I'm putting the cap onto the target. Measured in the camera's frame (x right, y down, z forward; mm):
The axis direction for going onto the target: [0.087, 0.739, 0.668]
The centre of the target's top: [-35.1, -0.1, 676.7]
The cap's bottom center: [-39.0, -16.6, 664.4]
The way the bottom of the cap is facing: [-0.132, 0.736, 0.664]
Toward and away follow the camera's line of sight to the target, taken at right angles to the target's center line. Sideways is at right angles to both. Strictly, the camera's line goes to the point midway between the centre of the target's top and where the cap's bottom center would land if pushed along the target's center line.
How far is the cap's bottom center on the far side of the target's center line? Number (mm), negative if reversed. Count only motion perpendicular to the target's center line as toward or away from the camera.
2
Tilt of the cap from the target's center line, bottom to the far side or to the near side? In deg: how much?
2° to the far side
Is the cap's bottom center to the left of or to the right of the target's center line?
left
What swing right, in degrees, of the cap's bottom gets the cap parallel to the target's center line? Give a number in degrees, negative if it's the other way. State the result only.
12
